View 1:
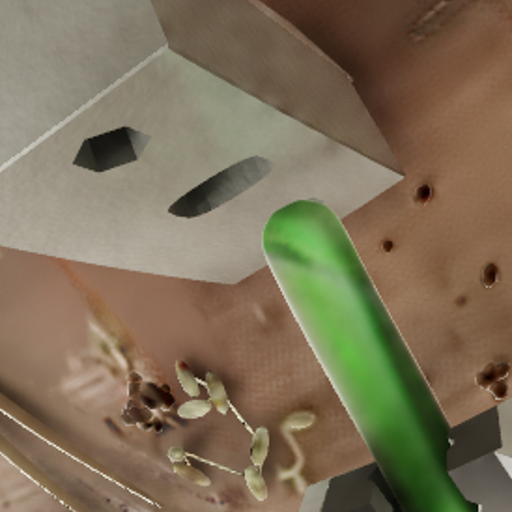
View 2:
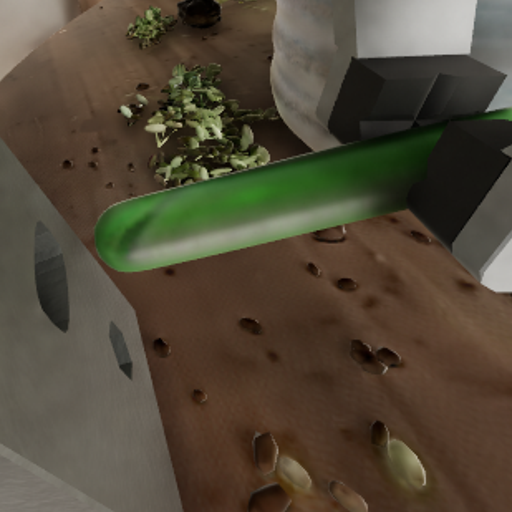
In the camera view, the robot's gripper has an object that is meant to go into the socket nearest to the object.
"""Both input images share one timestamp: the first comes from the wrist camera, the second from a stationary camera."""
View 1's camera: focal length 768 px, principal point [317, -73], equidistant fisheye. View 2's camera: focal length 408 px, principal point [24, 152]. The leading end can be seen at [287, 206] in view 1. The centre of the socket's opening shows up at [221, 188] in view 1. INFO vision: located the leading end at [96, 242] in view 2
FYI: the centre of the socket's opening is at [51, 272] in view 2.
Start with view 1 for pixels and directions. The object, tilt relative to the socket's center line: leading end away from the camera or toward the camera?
toward

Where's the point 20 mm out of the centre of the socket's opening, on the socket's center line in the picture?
[265, 283]

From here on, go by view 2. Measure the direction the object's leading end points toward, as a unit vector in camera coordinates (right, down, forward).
[-0.91, 0.29, 0.29]

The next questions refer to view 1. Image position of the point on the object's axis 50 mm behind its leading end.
[411, 449]

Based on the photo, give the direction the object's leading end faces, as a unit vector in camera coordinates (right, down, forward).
[-0.43, -0.76, 0.49]

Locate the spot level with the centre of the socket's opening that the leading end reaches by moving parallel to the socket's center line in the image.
[270, 172]

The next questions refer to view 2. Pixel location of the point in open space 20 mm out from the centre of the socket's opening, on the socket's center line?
[154, 233]

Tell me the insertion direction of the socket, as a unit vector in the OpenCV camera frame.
[-0.85, 0.42, 0.31]

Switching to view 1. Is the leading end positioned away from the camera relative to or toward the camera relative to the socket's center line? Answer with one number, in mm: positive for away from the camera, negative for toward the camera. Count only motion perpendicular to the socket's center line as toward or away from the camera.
2.3

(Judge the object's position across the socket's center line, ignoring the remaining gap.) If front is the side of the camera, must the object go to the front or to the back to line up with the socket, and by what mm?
To the front, 2.3 mm.

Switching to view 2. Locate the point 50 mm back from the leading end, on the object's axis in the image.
[384, 175]

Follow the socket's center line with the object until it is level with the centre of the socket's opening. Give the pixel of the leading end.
[62, 255]

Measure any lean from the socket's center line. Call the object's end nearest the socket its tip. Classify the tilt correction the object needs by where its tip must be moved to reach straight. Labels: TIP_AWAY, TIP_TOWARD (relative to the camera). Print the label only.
TIP_AWAY

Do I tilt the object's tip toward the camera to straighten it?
No.
